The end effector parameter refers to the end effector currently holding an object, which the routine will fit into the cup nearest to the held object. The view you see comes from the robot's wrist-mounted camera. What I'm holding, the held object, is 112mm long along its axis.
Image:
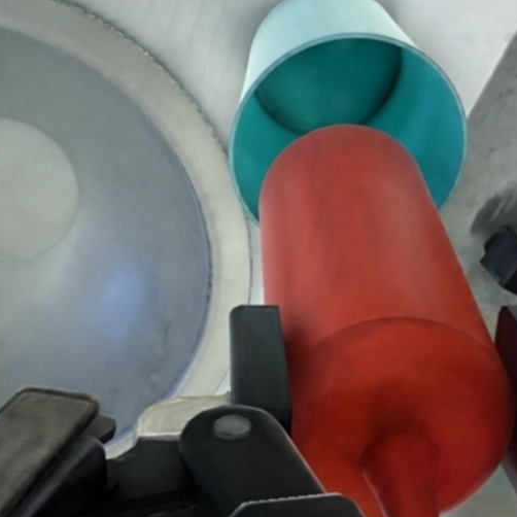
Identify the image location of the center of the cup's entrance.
(347, 153)
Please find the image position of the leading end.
(340, 201)
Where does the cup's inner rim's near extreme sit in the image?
(322, 42)
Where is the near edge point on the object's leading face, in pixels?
(323, 125)
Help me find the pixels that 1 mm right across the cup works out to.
5.0
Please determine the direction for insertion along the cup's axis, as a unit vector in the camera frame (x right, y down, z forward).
[0.06, -0.52, 0.85]
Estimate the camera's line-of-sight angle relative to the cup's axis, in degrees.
21°
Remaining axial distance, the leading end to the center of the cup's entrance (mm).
2 mm
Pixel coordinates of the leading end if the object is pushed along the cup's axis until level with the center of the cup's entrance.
(340, 198)
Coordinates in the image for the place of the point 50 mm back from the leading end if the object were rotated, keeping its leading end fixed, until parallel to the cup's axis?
(364, 313)
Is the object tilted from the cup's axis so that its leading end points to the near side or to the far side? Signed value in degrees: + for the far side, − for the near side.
0
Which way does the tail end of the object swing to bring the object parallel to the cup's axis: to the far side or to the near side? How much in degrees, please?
0°
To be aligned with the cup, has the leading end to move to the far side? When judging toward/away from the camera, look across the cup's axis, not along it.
no
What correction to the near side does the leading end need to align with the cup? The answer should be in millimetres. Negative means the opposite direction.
9
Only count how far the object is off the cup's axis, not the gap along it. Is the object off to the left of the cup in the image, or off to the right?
It's off to the left.
